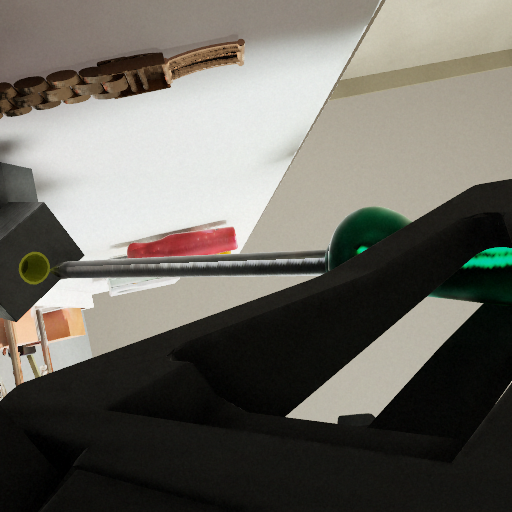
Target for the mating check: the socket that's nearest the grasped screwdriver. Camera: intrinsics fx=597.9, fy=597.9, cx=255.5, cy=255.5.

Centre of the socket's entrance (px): [34, 268]
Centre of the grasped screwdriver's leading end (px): [49, 270]
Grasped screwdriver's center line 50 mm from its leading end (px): [136, 267]
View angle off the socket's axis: 28°
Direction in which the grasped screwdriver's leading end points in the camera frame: [-0.72, 0.03, 0.69]
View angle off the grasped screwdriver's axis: 27°
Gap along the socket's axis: 10.6 mm
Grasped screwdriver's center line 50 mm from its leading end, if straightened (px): [139, 284]
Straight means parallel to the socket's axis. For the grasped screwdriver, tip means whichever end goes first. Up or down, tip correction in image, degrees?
Up 5°
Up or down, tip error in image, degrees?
Down 5°
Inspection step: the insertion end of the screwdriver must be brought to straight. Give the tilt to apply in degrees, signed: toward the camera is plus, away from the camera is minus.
2°
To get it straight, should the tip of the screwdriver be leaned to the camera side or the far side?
Lean it 2° to the camera side.
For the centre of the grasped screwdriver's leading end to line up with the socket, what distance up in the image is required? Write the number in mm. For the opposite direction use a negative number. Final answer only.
0.0
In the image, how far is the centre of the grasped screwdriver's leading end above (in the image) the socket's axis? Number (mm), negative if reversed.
0.0
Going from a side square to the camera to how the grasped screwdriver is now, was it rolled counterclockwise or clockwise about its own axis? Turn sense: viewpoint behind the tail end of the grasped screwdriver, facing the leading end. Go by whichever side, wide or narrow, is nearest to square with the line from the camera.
Counterclockwise
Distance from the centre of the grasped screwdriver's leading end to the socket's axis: 0.0 mm
